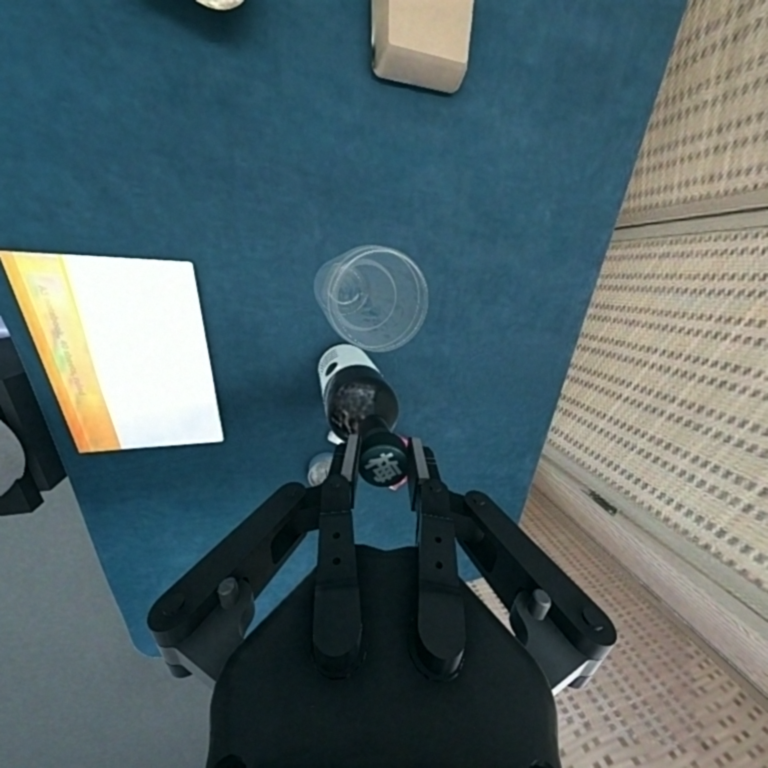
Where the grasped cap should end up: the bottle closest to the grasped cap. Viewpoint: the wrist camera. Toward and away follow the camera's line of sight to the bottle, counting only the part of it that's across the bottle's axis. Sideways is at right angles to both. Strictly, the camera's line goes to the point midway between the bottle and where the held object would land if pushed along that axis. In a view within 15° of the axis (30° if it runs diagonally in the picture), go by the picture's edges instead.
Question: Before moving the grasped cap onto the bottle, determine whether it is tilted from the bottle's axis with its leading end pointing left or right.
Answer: Right

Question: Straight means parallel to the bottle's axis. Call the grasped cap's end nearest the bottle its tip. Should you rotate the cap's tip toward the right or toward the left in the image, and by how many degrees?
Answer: Toward the left, 14.0°

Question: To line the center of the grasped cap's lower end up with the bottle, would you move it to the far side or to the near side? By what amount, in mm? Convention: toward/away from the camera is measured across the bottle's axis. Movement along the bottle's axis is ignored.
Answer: 11.5 mm to the far side

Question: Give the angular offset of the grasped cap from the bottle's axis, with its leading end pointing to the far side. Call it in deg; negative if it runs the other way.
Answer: 5.6

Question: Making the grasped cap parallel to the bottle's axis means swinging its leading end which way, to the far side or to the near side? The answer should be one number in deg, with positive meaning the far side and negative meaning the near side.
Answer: -5.6
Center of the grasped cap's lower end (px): [383, 452]
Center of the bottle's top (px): [377, 441]
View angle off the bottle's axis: 36.0°
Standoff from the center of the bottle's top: 28.0 mm
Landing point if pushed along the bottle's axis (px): [373, 429]
